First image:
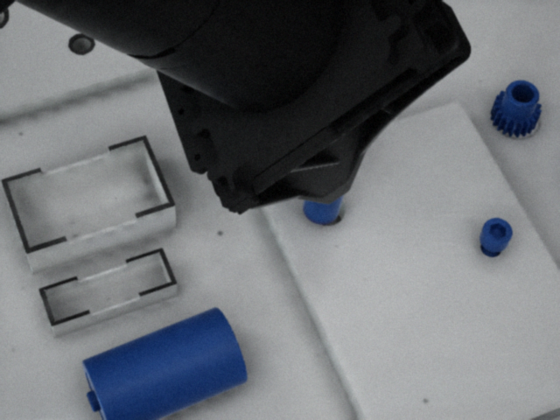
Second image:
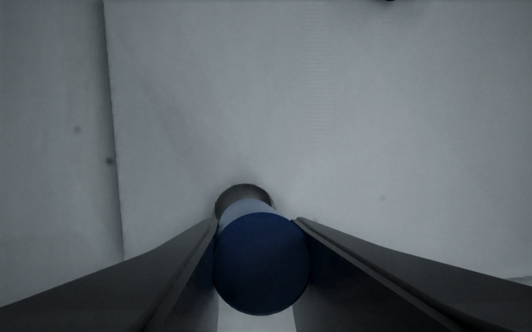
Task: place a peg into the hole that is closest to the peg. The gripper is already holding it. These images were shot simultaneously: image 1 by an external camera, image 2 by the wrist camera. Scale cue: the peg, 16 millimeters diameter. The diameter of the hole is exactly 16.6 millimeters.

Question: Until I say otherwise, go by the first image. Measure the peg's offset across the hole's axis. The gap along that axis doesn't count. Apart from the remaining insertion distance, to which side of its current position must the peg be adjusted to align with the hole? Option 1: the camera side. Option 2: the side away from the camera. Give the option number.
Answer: 2
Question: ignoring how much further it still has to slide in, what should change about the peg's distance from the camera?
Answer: make it farther
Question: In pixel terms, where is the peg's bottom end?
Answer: (320, 209)
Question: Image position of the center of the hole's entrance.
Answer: (326, 208)
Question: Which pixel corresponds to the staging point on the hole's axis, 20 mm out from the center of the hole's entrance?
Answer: (330, 184)
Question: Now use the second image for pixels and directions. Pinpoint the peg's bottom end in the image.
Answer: (249, 228)
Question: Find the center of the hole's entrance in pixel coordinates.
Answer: (244, 215)
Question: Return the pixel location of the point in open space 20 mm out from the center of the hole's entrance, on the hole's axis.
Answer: (247, 227)
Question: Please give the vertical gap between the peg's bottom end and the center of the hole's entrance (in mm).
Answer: 2.9 mm
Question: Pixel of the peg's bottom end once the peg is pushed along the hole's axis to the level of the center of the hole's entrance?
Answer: (248, 227)
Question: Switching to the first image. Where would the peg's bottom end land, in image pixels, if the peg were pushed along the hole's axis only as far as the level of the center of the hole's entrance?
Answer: (320, 212)
